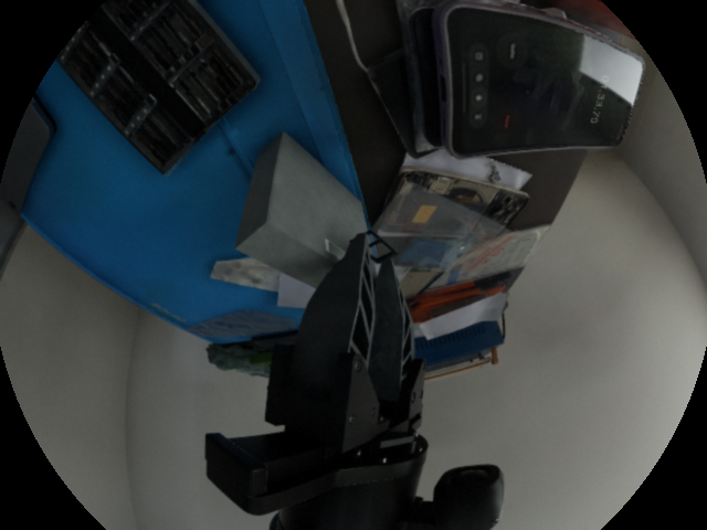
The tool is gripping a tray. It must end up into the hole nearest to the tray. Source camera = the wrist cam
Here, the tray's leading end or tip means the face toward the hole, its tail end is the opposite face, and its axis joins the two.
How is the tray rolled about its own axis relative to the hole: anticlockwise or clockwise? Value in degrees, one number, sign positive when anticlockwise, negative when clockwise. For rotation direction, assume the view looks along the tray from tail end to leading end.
4.4

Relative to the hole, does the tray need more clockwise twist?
Yes.

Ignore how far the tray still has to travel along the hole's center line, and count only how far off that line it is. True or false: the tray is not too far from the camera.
False

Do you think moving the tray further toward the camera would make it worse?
No
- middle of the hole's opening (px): [350, 260]
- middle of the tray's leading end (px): [363, 253]
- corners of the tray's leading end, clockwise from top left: [347, 241], [377, 261], [377, 263], [348, 243]
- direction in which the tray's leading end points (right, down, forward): [-0.81, 0.38, 0.44]
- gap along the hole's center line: 5.6 mm
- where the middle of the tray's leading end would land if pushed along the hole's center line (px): [355, 257]
